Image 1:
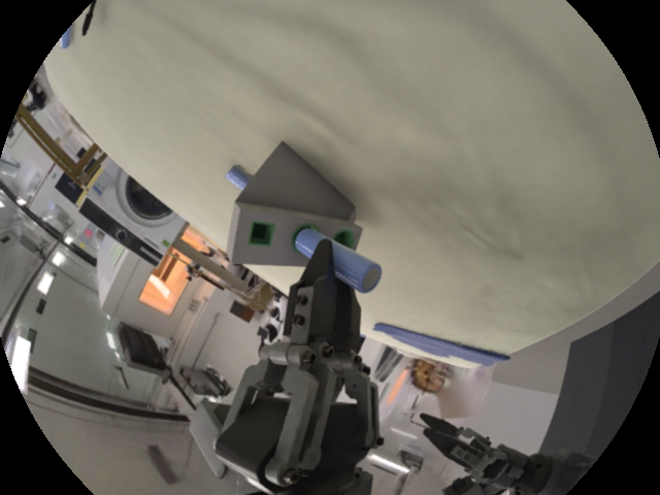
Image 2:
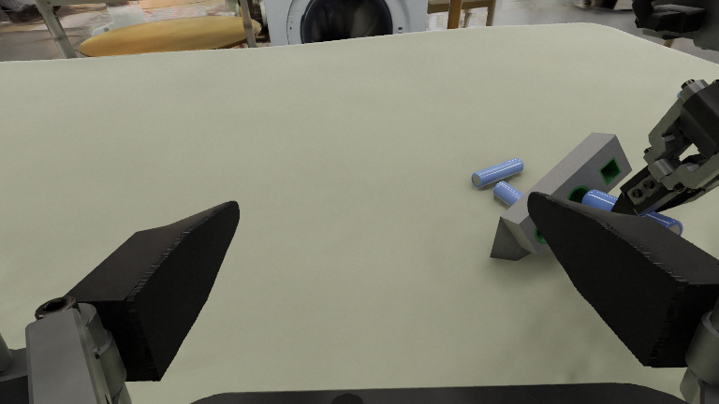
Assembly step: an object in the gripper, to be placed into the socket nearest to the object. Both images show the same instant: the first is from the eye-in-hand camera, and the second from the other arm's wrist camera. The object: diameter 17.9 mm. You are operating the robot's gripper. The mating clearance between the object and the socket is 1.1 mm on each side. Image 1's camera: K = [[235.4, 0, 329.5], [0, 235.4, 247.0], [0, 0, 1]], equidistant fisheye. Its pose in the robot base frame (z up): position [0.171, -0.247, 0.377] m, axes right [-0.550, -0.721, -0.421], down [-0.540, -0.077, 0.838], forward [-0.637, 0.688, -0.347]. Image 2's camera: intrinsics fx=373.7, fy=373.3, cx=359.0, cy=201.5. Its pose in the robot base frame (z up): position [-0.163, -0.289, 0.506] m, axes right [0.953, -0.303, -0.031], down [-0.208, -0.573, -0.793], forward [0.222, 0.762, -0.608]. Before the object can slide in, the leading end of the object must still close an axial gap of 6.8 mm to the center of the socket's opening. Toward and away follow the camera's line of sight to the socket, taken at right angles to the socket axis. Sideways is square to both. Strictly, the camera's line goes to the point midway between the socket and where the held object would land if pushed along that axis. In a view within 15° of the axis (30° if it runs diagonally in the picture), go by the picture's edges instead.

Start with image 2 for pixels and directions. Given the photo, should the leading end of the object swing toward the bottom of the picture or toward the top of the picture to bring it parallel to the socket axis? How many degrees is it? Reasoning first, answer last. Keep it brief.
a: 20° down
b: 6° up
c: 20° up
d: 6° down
Leading end at [590, 199]
10 mm back along its center line: [601, 204]
If it were straight, that would be at [601, 202]
The difference has a component of 1.4 px toward the bottom of the picture
At about 1.33 px/mm, that's 1.4 / 1.33 = 1.1 mm
Its back end leans asin(1.1 / 10) = 6° that way, so its leading end points toward the top of the picture
Answer: d
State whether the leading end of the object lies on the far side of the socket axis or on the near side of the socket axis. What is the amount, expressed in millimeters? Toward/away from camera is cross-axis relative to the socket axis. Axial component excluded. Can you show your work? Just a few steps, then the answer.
Image 2: leading end at [590, 199], socket at [579, 200]
Image 1: leading end at [305, 240], socket at [306, 238]
Let g be the gap along the axis, d the offset away from image 2's camera, and s the offset downward in image 2
s ≈ -2.8 mm
In image 2 it looks 7.3 mm out along the axis: 0.75 g + 0.67 d = 7.3
In image 1 it looks 0.2 mm out along the axis: 0.56 g - 0.73 d + 0.39 s = 0.2
Solving: g = 6.7 mm, d = 3.4 mm
Answer: 3.4 mm to the far side
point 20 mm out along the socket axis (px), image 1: [318, 249]
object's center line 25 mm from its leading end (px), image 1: [326, 252]
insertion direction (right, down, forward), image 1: [-0.52, -0.38, 0.77]
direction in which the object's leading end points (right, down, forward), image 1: [-0.60, -0.34, 0.72]
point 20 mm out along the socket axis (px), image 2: [600, 206]
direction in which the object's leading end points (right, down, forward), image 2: [-0.23, -0.34, 0.91]
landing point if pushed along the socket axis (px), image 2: [583, 197]
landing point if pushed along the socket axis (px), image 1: [301, 236]
